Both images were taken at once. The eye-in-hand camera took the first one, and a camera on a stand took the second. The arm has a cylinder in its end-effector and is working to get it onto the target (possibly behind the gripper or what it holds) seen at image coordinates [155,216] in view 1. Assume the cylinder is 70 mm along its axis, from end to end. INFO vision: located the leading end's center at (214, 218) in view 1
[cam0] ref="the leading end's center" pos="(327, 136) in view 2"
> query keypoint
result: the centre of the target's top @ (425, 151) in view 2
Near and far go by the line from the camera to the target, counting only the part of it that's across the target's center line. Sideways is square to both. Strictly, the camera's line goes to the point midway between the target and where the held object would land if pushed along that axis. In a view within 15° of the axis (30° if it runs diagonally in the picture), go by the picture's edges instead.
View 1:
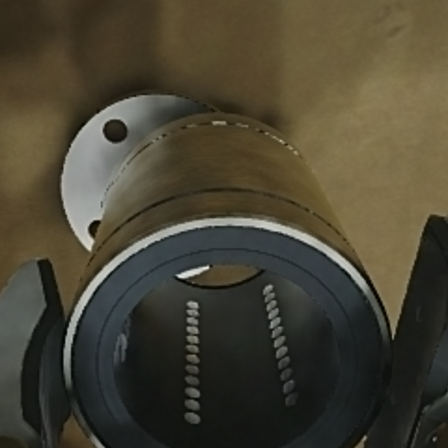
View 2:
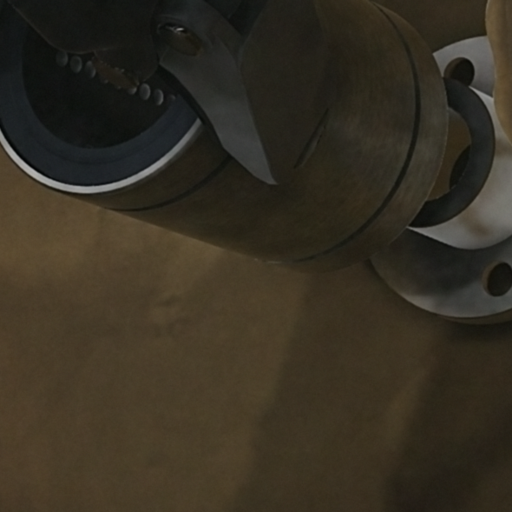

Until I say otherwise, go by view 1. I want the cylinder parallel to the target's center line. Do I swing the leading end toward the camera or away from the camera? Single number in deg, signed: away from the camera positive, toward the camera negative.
-1
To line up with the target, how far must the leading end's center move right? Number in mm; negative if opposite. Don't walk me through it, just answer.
-15
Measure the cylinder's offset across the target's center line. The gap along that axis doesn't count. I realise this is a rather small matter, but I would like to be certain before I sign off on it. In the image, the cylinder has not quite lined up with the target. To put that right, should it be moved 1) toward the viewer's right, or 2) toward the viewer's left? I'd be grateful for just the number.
2
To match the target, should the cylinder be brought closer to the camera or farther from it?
Farther
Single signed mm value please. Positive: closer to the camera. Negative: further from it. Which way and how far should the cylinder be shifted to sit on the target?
-4
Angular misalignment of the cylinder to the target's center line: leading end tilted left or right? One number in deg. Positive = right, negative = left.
0
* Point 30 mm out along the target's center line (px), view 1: (149, 264)
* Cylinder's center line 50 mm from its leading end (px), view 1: (222, 312)
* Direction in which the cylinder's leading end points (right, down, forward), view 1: [0.00, -0.39, 0.92]
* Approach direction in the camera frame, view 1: [0.00, -0.40, 0.92]
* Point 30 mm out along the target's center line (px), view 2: (342, 112)
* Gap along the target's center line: 10 mm
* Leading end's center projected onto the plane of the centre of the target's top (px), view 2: (355, 148)
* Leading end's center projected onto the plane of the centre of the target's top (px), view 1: (213, 204)
